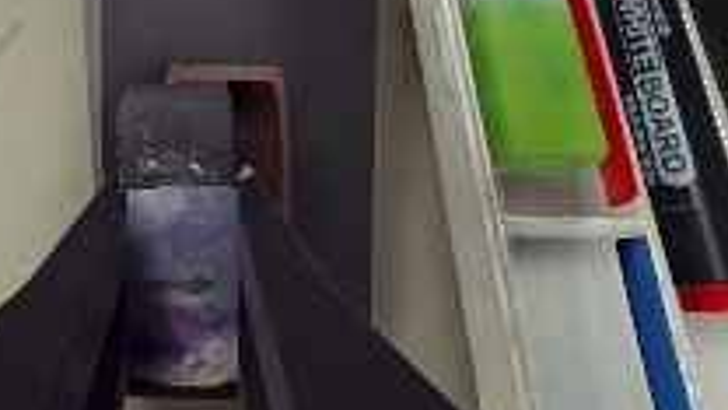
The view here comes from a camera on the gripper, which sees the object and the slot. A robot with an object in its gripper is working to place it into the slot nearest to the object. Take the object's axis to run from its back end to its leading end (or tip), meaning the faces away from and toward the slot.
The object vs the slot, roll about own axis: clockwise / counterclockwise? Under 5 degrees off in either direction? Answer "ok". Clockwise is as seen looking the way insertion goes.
ok
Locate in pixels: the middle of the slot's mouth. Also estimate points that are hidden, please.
(228, 213)
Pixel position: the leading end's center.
(185, 211)
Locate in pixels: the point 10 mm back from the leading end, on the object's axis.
(183, 236)
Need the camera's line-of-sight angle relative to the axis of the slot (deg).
19
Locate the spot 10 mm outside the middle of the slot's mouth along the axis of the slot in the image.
(231, 237)
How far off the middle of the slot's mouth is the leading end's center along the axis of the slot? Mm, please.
1.8 mm
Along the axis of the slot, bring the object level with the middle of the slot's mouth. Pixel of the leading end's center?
(185, 208)
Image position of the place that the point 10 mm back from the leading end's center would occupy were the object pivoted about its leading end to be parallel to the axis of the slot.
(183, 235)
